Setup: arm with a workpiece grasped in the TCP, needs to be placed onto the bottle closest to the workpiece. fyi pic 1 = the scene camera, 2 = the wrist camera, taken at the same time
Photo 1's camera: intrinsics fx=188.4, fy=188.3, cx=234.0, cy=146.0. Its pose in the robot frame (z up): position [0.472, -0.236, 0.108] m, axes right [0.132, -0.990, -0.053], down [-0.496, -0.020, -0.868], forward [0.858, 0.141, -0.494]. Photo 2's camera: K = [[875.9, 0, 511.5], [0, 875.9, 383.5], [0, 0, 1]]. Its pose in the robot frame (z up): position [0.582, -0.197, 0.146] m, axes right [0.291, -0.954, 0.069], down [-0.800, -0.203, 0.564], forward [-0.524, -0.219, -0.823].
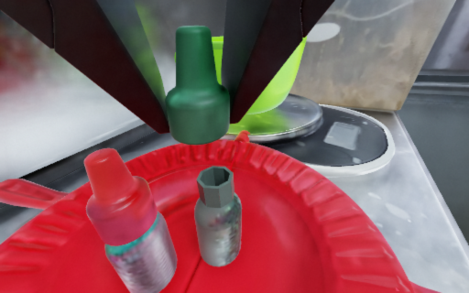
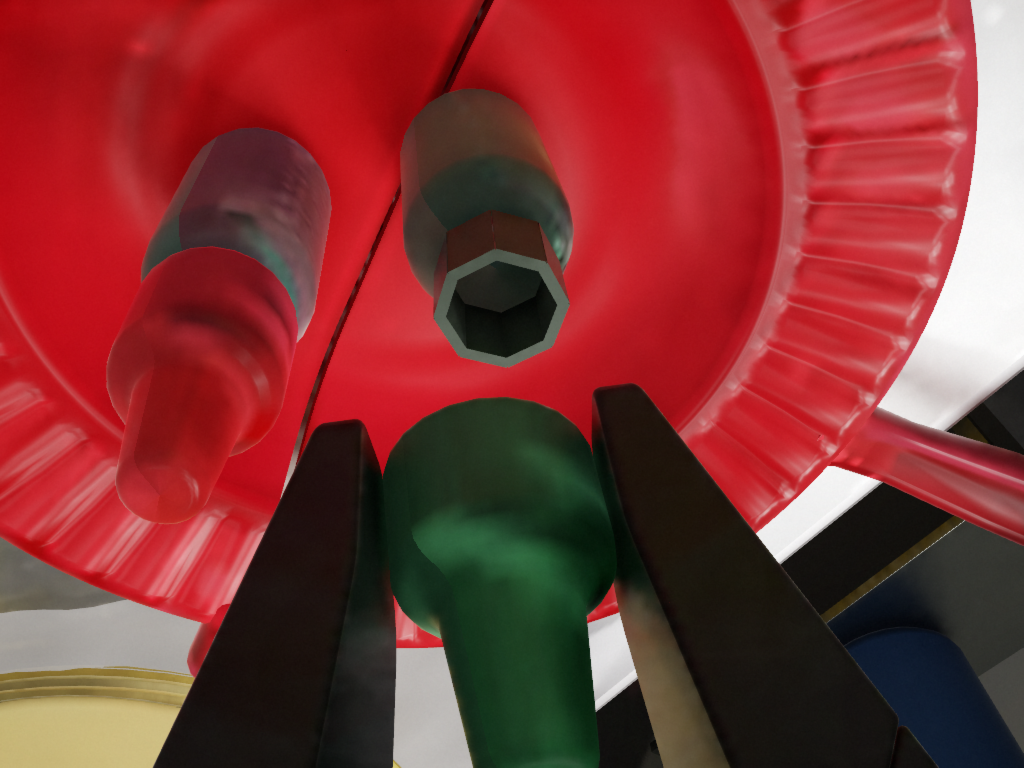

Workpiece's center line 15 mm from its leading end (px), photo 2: (500, 598)
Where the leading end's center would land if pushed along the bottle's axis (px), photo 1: (209, 182)
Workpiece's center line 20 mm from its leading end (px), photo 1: (192, 70)
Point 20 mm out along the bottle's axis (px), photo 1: (209, 134)
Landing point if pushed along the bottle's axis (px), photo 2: (478, 339)
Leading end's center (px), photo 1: (200, 130)
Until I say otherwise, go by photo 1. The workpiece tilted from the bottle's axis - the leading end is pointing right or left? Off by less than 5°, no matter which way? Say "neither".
neither
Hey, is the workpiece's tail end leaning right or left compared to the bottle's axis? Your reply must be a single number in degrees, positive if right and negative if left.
1
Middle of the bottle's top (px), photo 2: (501, 310)
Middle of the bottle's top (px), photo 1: (214, 176)
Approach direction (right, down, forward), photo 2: [-0.07, -0.56, 0.82]
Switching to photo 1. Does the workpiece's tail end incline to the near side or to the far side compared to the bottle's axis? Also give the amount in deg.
6° to the near side
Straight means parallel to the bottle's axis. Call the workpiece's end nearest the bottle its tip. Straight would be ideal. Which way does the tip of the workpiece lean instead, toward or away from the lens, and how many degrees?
Away from the lens, 6°
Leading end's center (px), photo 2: (488, 468)
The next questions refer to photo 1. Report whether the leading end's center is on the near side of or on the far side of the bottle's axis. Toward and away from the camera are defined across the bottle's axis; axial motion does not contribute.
Near side
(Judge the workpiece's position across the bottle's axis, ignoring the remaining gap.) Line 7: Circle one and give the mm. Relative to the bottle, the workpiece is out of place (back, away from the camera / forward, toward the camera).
Forward, toward the camera, 3.7 mm
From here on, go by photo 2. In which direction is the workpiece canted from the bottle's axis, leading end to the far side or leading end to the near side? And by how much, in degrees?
6° to the near side
